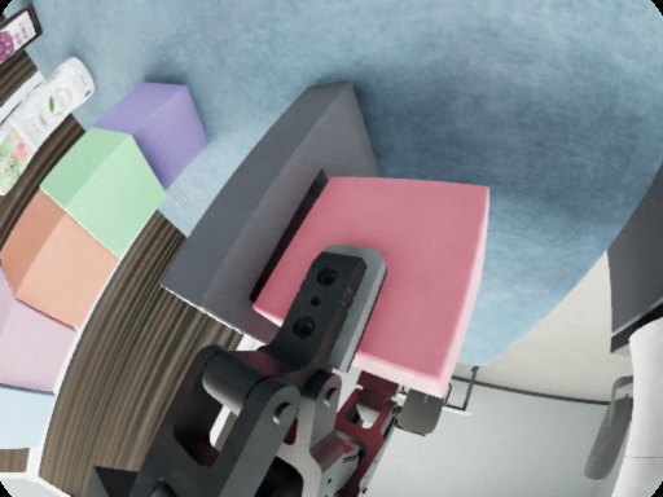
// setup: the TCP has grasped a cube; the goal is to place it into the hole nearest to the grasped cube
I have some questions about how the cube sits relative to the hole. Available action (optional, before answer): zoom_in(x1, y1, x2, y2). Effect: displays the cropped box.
zoom_in(140, 107, 530, 497)
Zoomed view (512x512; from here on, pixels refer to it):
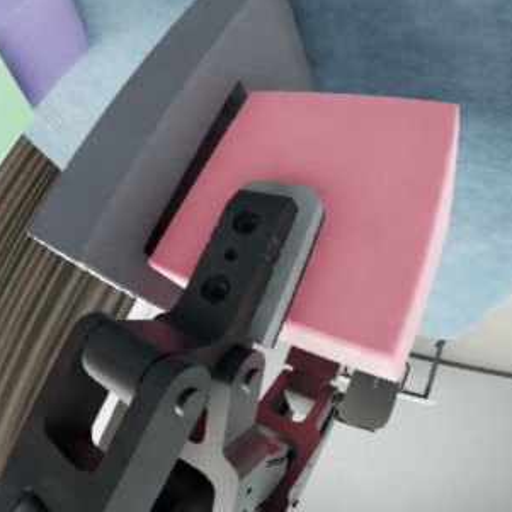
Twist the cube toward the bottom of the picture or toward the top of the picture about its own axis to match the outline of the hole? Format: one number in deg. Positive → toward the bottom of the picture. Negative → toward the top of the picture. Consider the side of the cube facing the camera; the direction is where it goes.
0
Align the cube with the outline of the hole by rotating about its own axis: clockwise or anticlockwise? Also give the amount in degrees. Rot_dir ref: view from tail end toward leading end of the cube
0°
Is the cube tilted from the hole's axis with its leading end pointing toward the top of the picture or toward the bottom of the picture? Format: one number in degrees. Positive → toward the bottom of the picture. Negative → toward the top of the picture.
-2
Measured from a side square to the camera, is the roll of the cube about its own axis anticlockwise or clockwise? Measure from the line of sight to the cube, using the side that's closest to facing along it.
clockwise
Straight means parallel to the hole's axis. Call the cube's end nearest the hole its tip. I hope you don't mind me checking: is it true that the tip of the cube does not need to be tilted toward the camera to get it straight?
No
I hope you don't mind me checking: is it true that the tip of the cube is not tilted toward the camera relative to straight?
Yes
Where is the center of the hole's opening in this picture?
(235,208)
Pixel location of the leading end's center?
(245,220)
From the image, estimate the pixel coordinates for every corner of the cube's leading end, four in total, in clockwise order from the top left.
(249,89), (303,195), (242,324), (145,262)
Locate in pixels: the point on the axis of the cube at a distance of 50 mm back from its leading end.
(371,254)
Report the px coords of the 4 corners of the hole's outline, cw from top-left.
(239,78), (288,184), (233,314), (142,250)
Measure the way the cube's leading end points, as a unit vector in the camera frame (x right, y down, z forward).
[-0.82, -0.18, 0.54]
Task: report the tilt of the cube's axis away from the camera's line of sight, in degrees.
57°
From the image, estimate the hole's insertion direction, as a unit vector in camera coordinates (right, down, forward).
[-0.86, -0.16, 0.48]
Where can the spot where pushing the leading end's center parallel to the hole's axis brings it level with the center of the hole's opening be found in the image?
(233,217)
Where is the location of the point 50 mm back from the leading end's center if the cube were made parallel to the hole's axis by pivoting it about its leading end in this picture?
(374,250)
